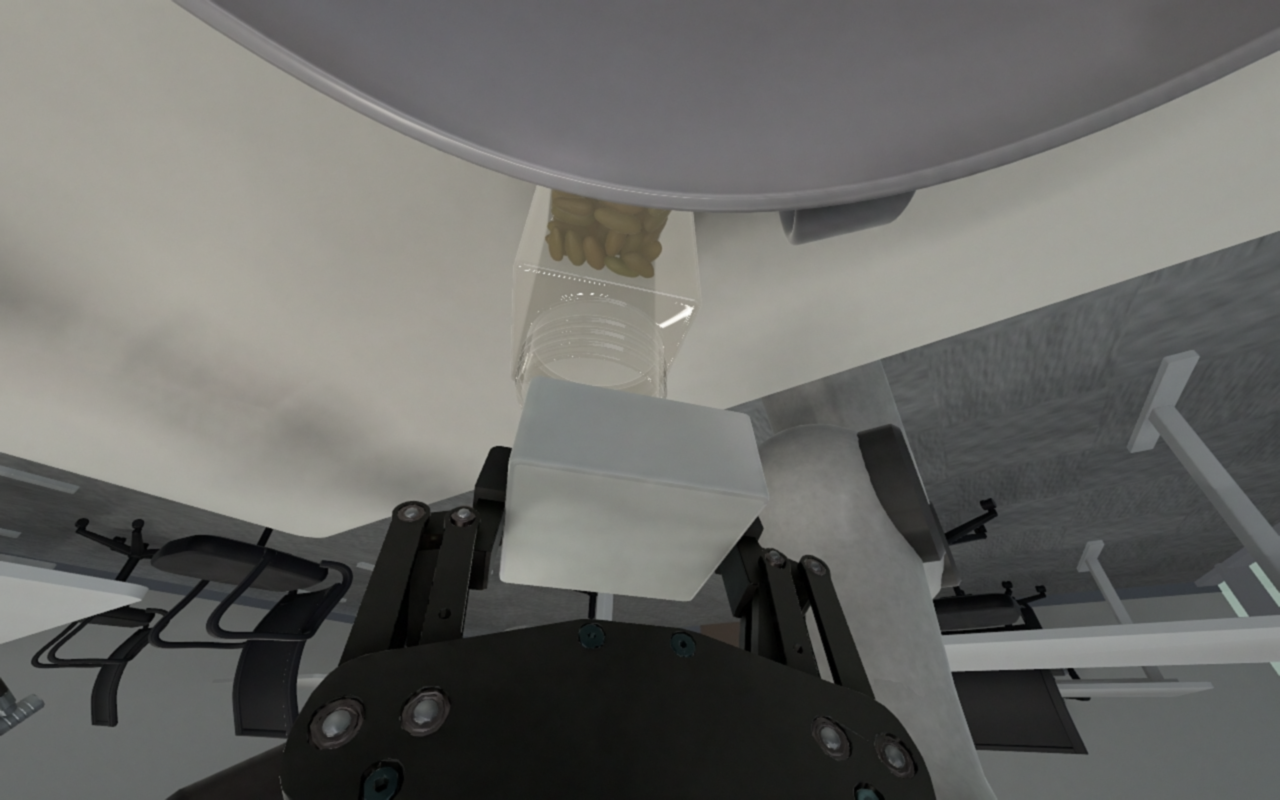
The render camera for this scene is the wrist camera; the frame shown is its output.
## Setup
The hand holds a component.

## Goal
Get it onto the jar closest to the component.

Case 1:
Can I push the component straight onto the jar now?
Not yet. Swing the component's tail end 11 degrees to the far side, pivoting on its leading end. Move the component 10.7 mm left and 2.7 mm to the near side. Then push it straight on.
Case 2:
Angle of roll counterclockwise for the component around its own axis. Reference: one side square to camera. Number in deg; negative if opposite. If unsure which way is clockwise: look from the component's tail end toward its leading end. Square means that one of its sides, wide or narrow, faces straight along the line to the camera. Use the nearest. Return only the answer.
-11
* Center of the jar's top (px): (590, 403)
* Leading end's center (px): (621, 464)
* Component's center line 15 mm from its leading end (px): (620, 508)
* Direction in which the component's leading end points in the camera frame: [0.00, -0.69, 0.72]
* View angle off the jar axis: 55 degrees
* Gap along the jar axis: 18.8 mm
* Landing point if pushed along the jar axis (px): (624, 411)
